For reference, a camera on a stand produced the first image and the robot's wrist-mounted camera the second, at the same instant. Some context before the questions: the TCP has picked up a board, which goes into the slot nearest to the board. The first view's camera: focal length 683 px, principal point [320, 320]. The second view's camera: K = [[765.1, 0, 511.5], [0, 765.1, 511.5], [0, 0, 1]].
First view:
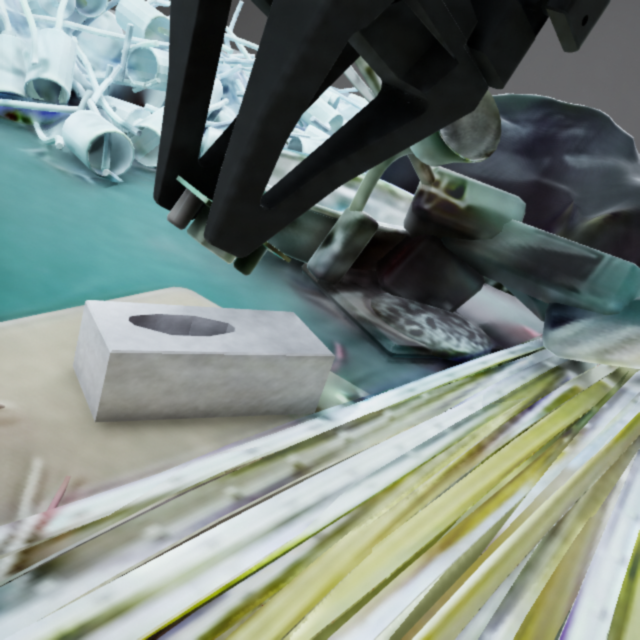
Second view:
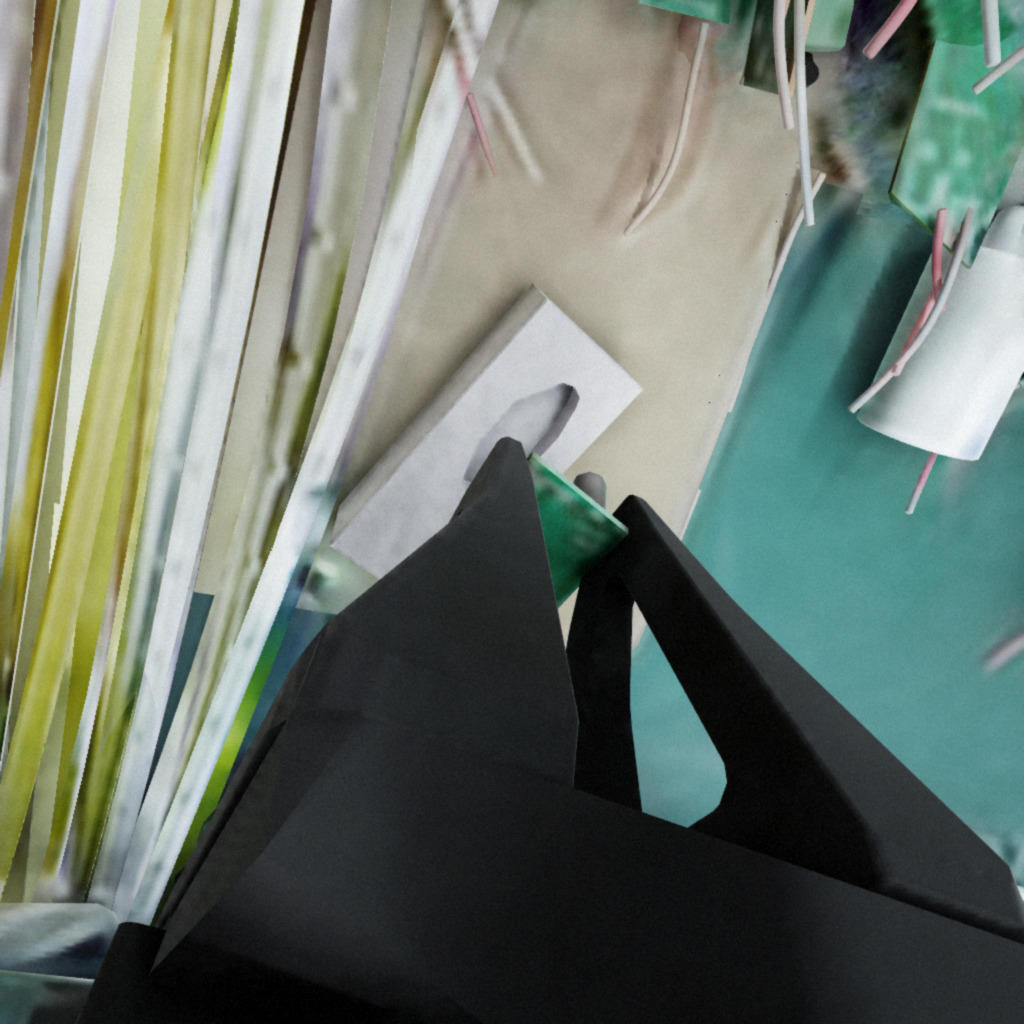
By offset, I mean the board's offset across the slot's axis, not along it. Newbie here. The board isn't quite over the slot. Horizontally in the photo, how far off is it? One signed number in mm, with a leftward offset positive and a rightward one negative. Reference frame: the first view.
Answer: -1.1 mm
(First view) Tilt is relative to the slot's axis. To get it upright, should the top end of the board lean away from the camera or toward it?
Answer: toward
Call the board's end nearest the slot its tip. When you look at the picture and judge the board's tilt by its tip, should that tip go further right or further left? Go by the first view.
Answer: The tip should go further right.
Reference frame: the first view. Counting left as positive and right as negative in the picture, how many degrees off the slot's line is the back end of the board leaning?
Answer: -19°
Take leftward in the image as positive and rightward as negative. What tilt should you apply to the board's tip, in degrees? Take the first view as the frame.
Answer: -19°
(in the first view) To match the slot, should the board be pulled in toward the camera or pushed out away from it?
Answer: Pulled in
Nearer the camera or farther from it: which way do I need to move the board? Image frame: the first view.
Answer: Nearer the camera.
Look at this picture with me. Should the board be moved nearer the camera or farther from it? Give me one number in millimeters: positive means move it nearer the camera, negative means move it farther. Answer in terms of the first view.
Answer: +5.6 mm
